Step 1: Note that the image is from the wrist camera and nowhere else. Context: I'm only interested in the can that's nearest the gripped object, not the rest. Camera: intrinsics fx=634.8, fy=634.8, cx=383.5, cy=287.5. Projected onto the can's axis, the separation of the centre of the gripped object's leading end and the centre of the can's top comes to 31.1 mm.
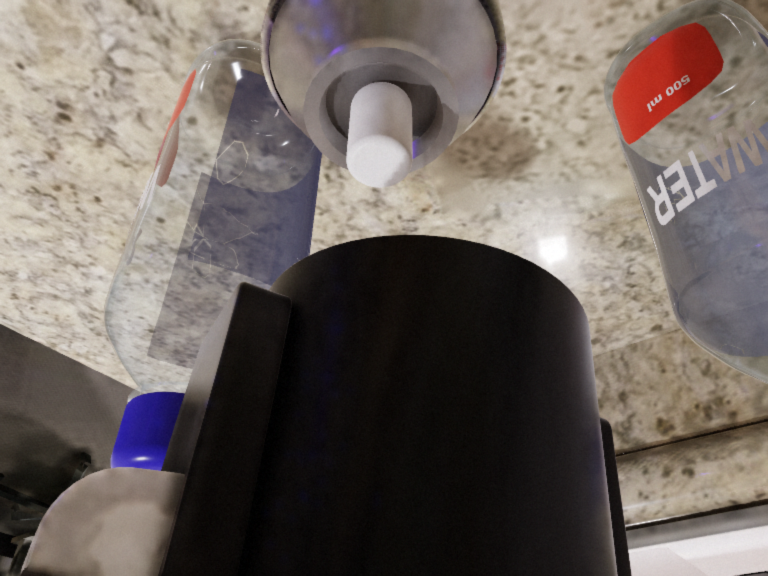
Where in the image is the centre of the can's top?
(379, 166)

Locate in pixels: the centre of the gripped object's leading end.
(421, 340)

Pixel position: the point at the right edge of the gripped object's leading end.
(584, 351)

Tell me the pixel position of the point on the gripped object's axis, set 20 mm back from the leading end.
(413, 459)

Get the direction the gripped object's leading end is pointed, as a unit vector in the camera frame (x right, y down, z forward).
[0.09, -0.80, 0.59]

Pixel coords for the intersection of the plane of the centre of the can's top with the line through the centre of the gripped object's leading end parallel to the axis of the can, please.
(418, 203)

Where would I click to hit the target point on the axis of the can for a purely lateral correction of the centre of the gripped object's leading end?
(374, 305)

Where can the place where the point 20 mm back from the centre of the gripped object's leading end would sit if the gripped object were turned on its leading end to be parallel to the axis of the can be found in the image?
(424, 458)

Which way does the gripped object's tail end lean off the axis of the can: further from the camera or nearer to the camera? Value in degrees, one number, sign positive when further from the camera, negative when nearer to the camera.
1

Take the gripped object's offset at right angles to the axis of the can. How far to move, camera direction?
9 mm toward the camera.

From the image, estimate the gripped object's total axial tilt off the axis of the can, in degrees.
4
